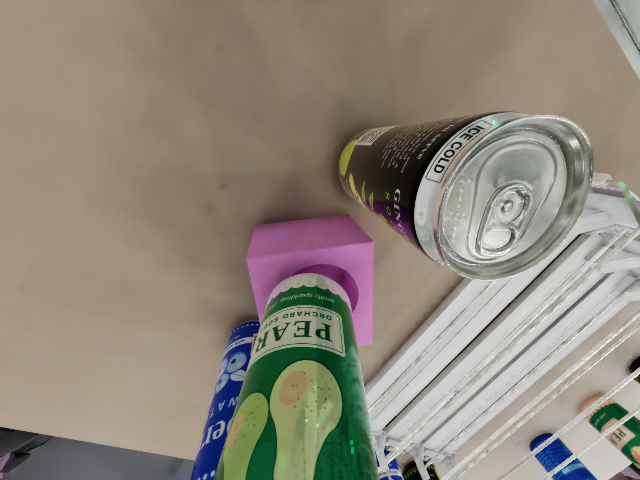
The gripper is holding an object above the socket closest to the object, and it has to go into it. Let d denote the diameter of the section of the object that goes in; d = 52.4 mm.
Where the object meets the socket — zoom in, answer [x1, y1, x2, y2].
[140, 180, 440, 480]
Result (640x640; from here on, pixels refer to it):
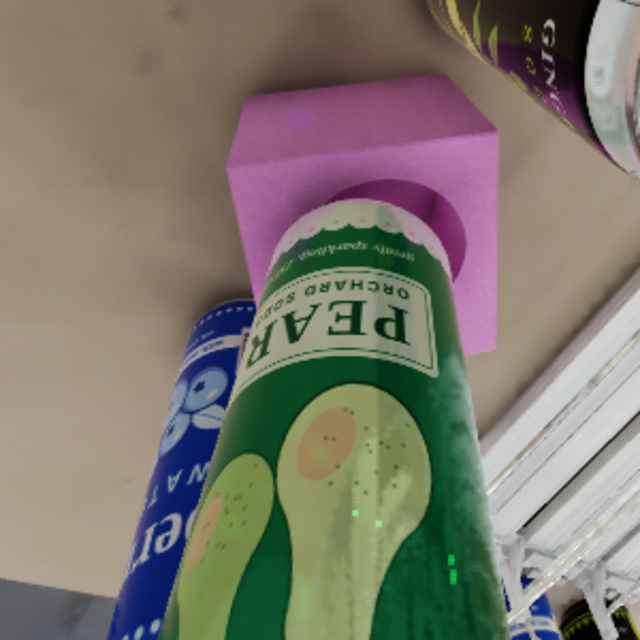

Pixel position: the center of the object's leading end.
(361, 261)

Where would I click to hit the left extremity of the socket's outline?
(298, 274)

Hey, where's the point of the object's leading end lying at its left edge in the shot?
(286, 271)

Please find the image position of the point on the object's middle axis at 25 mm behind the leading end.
(357, 325)

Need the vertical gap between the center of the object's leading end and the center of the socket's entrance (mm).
7

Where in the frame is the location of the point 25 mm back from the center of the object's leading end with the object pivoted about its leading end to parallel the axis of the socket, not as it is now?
(371, 320)

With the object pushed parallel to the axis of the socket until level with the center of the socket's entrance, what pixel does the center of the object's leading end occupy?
(359, 249)

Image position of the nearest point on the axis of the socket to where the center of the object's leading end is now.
(386, 268)

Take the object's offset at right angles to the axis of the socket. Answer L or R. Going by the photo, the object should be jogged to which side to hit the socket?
R

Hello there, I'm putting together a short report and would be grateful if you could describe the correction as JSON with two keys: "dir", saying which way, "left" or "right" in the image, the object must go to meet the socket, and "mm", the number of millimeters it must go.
{"dir": "right", "mm": 7}

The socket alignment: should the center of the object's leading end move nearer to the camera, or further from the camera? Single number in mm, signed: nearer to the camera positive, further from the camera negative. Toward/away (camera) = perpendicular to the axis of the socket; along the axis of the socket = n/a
-5

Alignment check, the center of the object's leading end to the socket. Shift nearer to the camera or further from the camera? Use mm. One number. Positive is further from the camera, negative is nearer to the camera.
5

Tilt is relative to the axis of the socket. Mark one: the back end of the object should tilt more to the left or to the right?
right

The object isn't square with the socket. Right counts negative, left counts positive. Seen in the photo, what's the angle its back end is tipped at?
9°

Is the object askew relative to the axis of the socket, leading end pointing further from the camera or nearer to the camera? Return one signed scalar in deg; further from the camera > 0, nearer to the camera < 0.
-2
